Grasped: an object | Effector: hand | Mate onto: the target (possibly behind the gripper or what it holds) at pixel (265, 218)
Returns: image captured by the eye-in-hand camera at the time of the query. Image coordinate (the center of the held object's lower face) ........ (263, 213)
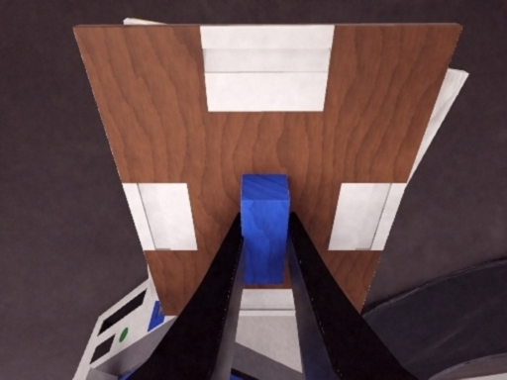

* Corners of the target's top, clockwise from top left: (121, 18), (471, 72), (334, 315), (150, 300)
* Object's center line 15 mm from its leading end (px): (263, 239)
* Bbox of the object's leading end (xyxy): [78, 22, 456, 309]
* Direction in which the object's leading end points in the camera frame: [0.00, -0.60, 0.80]
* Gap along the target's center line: 3.0 mm
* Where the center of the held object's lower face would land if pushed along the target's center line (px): (262, 208)
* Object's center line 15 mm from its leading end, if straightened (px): (264, 240)
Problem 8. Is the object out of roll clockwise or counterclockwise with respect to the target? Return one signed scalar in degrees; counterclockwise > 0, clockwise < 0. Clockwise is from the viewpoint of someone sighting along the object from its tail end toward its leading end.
8.5
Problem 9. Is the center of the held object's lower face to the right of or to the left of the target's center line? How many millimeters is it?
Left, 1.0 mm
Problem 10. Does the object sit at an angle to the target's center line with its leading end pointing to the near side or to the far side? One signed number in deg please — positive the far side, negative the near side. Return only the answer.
1.0
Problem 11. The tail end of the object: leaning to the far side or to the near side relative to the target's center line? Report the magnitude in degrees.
Near side, 1.0 deg
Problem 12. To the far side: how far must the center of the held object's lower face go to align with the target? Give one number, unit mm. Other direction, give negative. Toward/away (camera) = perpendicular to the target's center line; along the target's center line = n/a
6.2
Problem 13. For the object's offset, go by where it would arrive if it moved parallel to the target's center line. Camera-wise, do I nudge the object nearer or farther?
farther
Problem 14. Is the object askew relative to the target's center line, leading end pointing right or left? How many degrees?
Right, 0.3 deg
